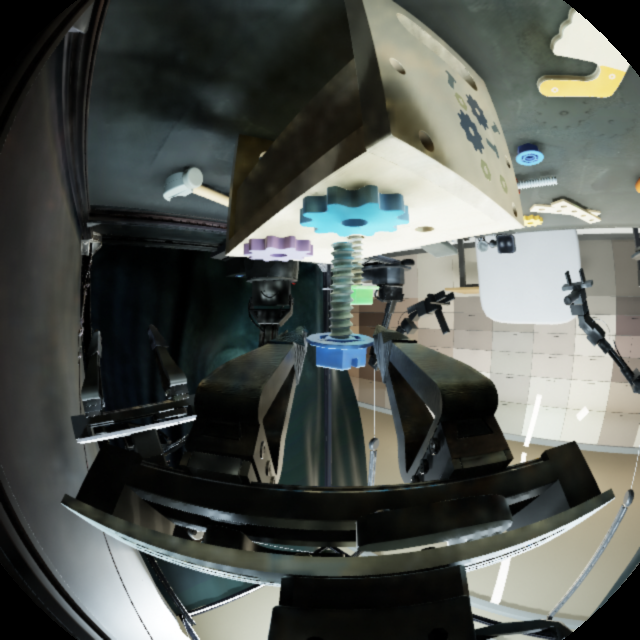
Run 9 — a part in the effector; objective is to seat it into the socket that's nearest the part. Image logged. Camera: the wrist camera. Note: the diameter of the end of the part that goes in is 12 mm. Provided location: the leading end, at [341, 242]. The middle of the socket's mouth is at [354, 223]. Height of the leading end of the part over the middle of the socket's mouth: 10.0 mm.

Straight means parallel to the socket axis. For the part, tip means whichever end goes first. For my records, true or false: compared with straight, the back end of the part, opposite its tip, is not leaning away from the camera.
False
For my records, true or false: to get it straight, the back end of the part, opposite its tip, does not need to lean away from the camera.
True
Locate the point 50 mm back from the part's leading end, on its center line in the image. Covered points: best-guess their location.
[339, 344]
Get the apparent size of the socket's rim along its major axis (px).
27 px
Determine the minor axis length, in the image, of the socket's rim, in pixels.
8 px
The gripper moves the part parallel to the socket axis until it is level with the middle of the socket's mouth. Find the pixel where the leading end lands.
[341, 223]
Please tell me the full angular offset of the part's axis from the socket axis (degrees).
5.3 degrees
